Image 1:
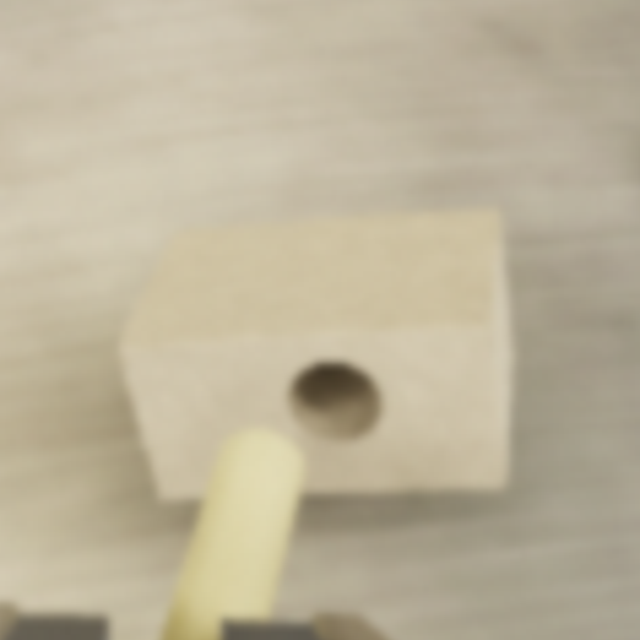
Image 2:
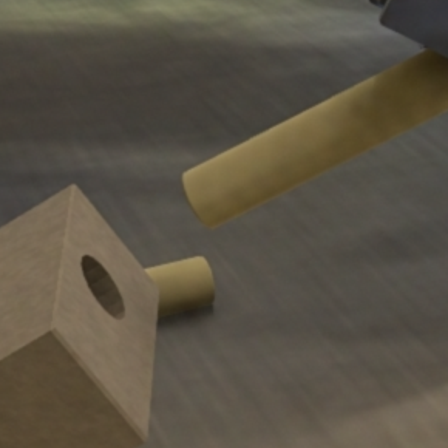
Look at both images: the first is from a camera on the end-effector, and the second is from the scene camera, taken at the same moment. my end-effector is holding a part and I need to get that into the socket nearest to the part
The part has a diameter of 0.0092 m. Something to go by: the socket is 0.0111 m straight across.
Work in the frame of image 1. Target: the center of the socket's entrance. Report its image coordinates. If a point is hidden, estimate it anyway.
(335, 402)
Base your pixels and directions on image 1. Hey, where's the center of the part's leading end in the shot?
(262, 461)
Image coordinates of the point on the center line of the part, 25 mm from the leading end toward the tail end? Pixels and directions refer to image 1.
(217, 622)
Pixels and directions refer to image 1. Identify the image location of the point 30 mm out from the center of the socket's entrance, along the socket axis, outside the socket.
(301, 553)
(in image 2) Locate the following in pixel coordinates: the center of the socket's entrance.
(103, 287)
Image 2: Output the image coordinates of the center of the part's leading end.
(196, 201)
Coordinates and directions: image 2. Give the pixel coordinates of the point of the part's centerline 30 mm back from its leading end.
(375, 111)
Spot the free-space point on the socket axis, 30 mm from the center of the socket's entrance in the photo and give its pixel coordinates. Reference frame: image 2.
(268, 188)
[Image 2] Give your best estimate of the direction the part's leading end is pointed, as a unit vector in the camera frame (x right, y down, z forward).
[-0.88, 0.43, 0.19]
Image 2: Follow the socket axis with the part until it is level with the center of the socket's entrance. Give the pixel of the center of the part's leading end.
(77, 272)
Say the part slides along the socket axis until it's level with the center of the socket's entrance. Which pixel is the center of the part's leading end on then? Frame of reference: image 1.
(290, 361)
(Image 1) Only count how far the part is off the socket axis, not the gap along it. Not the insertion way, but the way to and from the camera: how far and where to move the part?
4.1 mm farther from the camera
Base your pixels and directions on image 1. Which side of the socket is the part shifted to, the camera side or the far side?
The camera side, 4.1 mm.
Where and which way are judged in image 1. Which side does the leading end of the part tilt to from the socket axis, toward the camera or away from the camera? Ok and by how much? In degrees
toward, 4°
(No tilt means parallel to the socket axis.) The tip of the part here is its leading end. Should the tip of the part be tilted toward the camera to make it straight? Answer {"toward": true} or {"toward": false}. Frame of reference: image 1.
{"toward": false}
